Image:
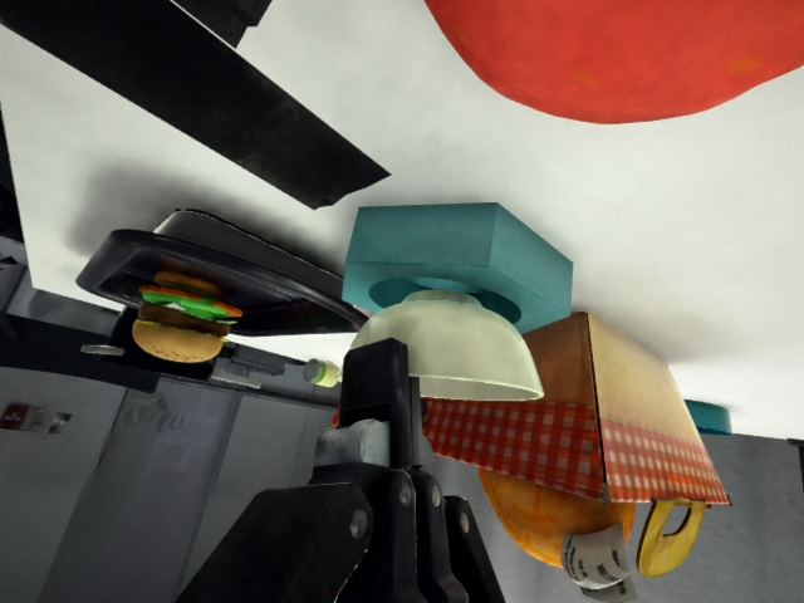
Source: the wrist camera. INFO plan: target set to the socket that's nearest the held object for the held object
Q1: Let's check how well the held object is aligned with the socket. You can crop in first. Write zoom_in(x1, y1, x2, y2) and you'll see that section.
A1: zoom_in(270, 130, 670, 530)
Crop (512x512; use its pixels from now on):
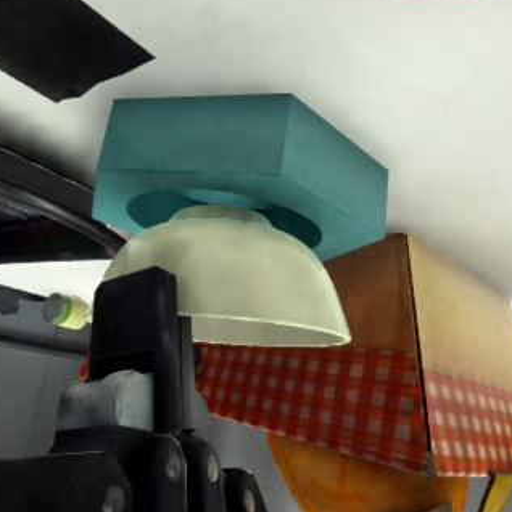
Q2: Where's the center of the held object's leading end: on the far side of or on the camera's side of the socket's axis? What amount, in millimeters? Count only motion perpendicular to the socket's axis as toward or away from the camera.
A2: 21 mm to the camera's side
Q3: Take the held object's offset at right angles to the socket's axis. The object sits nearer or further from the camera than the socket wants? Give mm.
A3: Nearer, 21 mm.
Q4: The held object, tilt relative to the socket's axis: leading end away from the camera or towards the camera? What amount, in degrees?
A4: 0.5° away
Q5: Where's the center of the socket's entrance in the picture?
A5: (221,227)
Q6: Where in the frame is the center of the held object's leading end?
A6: (220,221)
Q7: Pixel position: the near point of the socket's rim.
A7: (227,192)
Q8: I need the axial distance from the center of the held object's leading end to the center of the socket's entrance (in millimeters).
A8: 4
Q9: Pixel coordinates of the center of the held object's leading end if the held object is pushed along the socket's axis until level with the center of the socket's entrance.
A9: (222,209)
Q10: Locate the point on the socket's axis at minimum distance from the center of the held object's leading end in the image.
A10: (219,238)
